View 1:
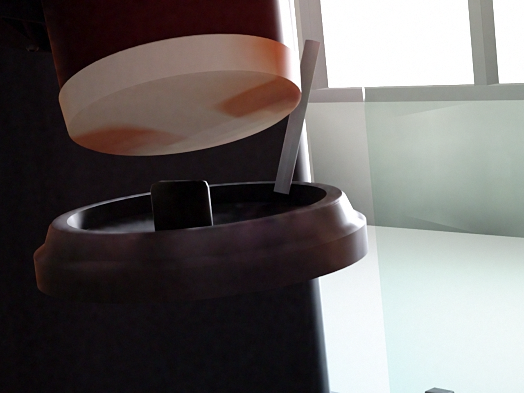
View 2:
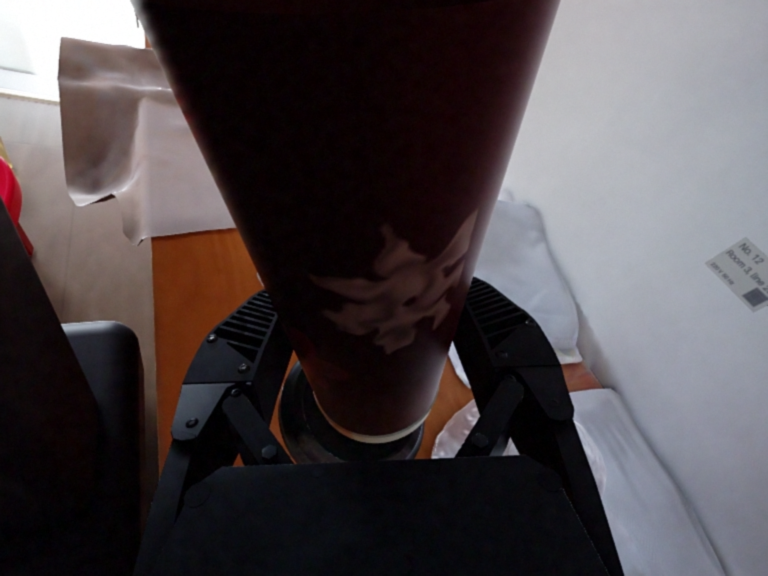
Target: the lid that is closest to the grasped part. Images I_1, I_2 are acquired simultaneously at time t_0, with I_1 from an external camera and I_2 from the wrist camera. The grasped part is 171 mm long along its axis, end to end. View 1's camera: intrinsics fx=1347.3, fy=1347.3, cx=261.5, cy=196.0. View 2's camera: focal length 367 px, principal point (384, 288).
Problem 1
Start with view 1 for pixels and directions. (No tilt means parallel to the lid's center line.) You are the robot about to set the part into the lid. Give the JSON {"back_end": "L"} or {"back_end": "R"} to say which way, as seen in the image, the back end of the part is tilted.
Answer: {"back_end": "L"}

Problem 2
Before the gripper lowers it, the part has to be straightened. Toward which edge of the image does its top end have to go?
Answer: Right

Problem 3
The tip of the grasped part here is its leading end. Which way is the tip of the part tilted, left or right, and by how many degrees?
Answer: Right, 3.3 degrees

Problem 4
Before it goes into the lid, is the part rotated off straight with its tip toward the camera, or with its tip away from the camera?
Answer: It's rotated with its tip toward the camera.

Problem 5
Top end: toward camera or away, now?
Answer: away

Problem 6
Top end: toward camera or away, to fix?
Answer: toward
